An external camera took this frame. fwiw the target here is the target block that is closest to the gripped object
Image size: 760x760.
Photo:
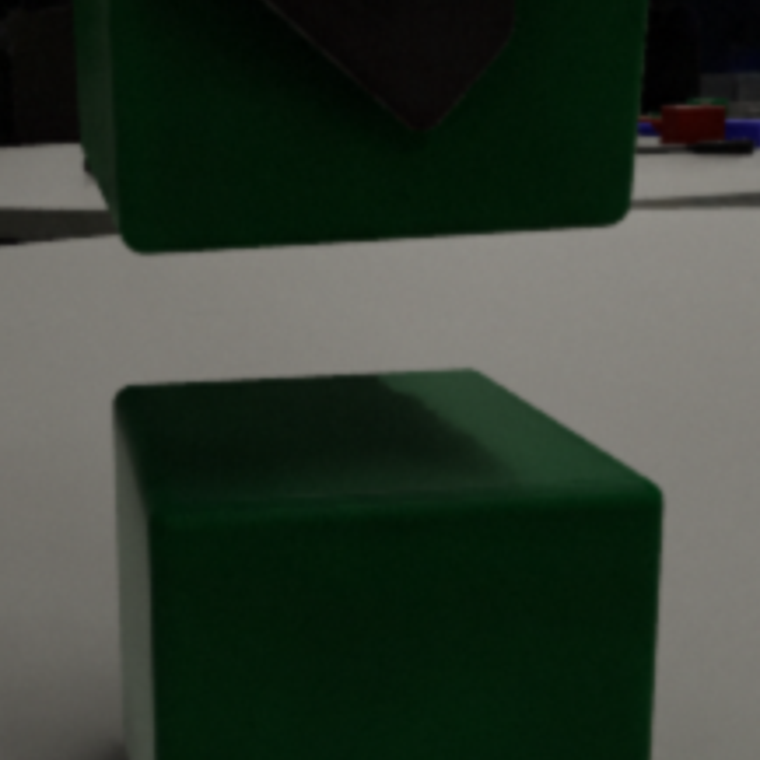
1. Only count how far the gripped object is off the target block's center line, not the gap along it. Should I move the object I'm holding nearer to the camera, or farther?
I should move it nearer.

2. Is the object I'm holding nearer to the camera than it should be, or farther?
It's farther than it should be.

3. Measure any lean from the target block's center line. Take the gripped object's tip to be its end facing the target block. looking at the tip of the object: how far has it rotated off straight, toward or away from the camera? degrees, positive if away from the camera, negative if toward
+8°

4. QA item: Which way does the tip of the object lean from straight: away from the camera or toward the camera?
The tip leans 8° away from the camera.

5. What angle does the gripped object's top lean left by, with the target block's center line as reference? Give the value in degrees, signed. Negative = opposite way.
-1
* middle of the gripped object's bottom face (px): [316, 189]
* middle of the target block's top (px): [345, 422]
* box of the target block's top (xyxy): [113, 363, 667, 507]
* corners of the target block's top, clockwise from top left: [113, 382], [479, 363], [667, 477], [152, 507]
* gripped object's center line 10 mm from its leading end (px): [317, 101]
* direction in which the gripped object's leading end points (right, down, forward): [0.04, 0.95, 0.31]
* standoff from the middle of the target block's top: 26 mm
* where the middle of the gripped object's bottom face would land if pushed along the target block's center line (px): [317, 412]
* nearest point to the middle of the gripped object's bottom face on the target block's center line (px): [344, 192]
